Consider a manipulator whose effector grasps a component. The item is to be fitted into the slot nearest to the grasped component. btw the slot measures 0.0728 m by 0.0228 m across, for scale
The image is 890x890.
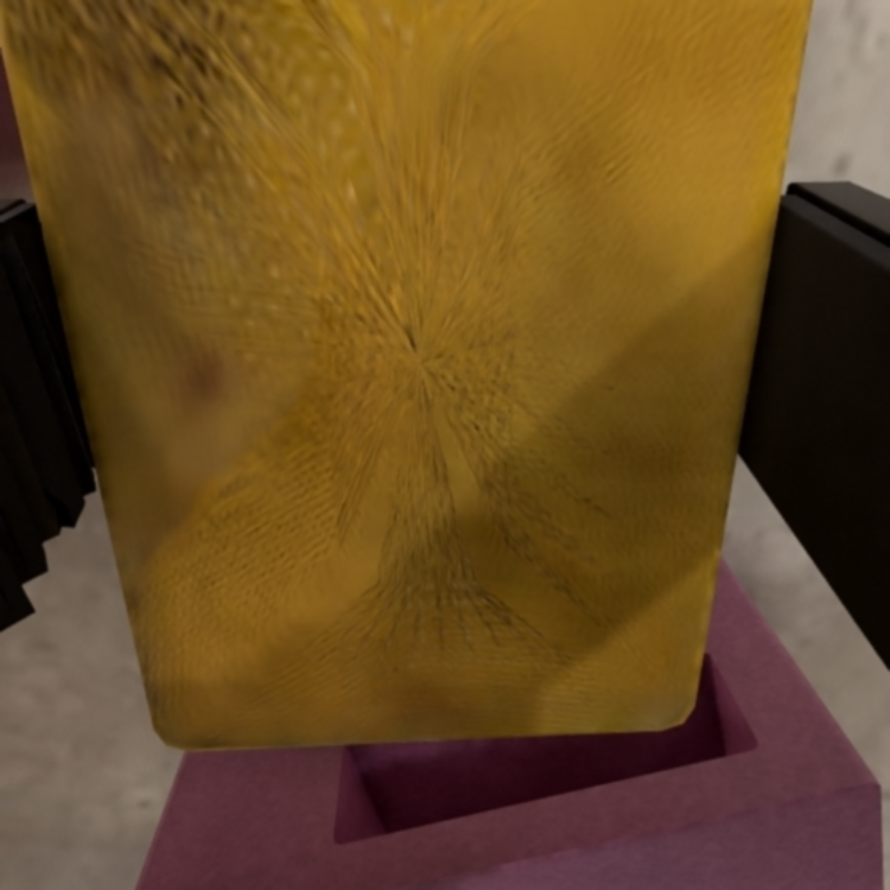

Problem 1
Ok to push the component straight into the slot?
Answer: Not yet. Swing the component's tail end 15° to the left, pivoting on its leading end. Move the component 12.9 mm to the right and 10.7 mm further from the camera. Then guide it straight in.
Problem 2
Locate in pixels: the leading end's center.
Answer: (427,687)
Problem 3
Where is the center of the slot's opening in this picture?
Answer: (531,743)
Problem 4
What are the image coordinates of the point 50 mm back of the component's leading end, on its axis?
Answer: (418,360)
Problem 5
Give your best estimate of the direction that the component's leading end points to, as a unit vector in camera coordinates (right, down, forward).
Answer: [0.01, 0.92, 0.40]
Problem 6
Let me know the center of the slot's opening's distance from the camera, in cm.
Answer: 14.0 cm
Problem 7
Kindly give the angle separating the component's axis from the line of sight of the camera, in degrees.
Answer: 48°
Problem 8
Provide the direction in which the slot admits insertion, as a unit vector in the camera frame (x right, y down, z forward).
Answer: [0.27, 0.87, 0.41]
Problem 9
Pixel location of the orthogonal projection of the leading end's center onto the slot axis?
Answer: (490,615)
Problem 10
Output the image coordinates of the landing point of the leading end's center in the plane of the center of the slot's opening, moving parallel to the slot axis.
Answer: (478,820)
